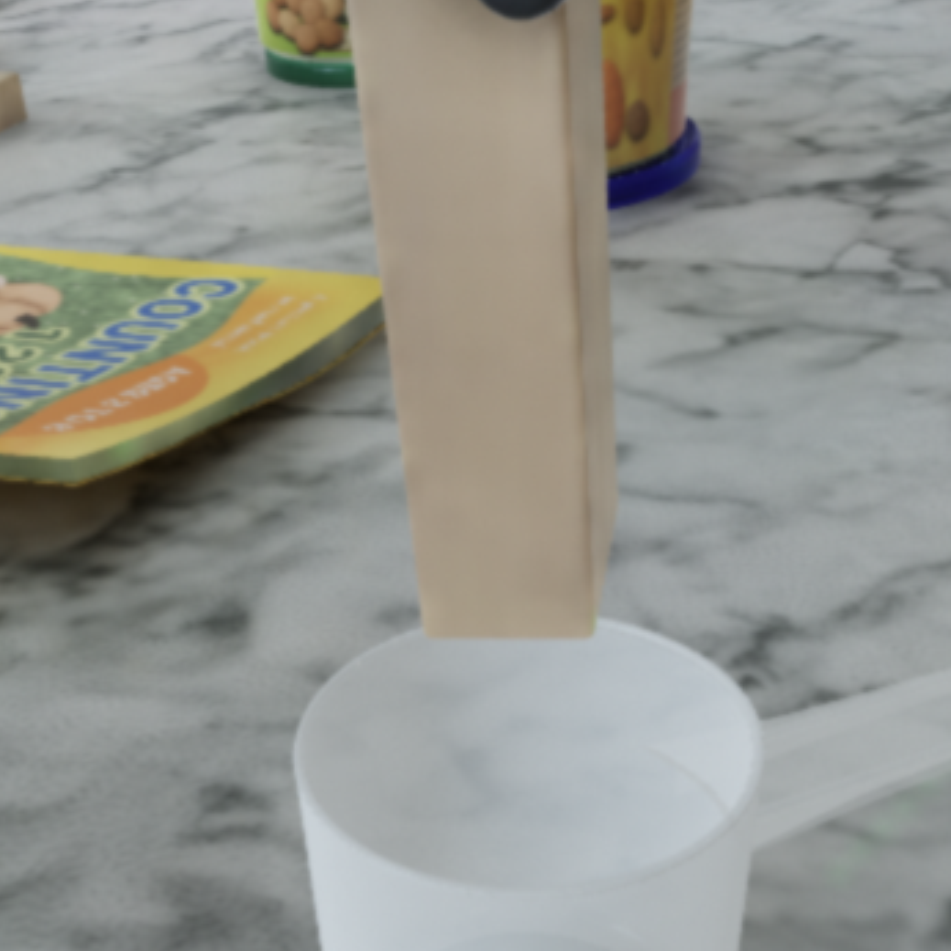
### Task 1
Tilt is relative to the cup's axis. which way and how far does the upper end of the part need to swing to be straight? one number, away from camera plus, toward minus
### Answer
-2°
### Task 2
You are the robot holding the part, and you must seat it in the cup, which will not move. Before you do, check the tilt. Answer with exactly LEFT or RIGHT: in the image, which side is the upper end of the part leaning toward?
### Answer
LEFT
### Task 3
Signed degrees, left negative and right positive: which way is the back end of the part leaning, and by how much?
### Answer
-3°
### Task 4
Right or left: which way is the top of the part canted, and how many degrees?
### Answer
Left, 3 degrees
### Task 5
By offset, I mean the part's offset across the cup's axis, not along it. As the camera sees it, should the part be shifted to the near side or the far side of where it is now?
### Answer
the near side
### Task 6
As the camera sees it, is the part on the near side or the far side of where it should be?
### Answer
the far side
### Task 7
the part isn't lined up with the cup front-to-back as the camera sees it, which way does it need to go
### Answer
forward, toward the camera
